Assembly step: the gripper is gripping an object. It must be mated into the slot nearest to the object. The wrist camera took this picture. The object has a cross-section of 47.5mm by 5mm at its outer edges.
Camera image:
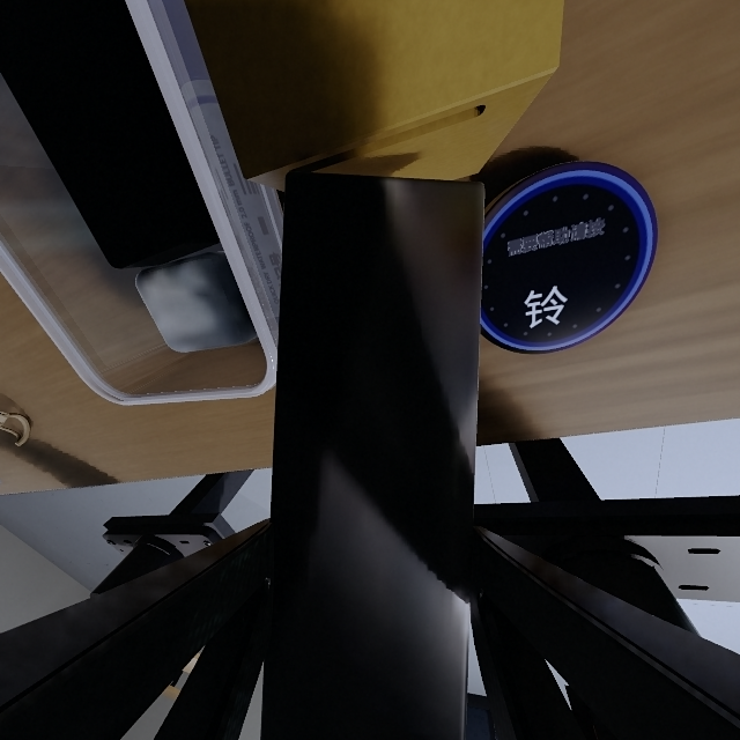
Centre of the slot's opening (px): [377, 145]
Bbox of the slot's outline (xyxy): [285, 102, 487, 176]
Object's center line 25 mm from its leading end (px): [381, 283]
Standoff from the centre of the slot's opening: 8.4 mm
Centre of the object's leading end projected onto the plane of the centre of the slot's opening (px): [379, 136]
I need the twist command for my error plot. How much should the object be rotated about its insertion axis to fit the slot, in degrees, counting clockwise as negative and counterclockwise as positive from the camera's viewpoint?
15°
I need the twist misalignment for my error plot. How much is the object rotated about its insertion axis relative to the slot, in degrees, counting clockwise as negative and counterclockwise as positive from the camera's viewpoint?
-15°
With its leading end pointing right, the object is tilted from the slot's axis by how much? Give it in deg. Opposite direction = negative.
+10
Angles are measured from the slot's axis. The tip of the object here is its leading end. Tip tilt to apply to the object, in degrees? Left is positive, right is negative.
+10°
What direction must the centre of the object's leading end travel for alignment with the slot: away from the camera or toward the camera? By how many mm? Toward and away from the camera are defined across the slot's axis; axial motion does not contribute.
4.9 mm away
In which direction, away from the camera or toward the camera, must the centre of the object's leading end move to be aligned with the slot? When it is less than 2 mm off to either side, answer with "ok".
Away
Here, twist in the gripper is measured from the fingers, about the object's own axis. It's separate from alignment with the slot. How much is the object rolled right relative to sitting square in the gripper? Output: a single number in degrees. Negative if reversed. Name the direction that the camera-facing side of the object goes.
+1
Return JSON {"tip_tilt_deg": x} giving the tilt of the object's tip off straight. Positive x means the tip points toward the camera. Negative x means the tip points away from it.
{"tip_tilt_deg": -27}
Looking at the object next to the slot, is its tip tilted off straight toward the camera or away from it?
Its tip is tilted off away from the camera.
